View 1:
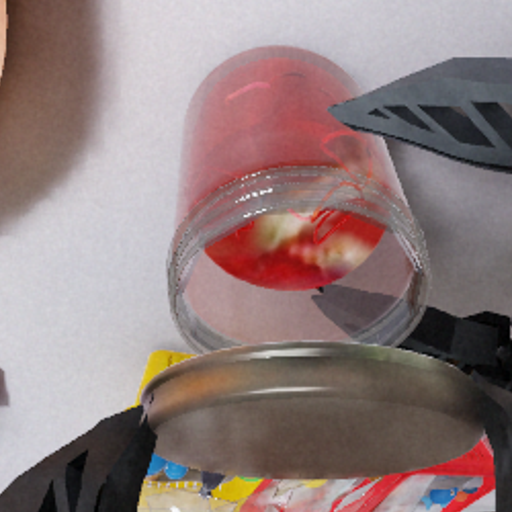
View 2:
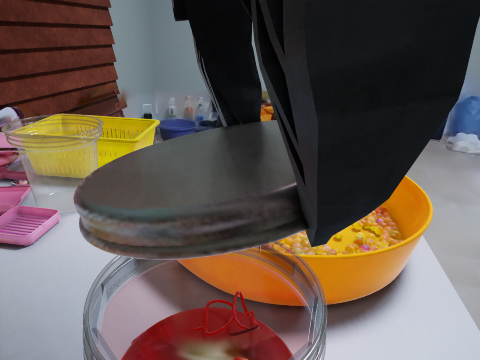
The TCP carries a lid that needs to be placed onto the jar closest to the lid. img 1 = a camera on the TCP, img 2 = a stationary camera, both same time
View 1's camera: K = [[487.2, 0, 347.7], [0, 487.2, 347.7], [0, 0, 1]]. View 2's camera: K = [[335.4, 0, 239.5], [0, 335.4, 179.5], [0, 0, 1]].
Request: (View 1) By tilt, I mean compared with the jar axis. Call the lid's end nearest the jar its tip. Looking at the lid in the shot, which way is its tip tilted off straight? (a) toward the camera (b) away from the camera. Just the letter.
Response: a
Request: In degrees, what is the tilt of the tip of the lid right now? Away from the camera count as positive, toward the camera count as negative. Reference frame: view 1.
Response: -11.3°
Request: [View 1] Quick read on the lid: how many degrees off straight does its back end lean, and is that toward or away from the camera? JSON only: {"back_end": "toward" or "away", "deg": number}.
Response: {"back_end": "away", "deg": 11.3}
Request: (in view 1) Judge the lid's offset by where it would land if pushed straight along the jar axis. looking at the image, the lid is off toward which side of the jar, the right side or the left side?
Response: the left side
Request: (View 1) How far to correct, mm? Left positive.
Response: -1.1 mm
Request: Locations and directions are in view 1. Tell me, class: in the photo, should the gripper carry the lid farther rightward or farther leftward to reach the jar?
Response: It should carry it farther rightward.
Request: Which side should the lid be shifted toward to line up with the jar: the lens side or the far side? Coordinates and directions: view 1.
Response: the far side
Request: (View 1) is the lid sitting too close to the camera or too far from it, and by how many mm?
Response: too close to the camera, 4.7 mm
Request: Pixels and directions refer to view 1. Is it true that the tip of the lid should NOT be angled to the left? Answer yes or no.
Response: no
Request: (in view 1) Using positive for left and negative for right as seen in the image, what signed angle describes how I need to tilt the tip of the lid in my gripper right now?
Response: 7.6°
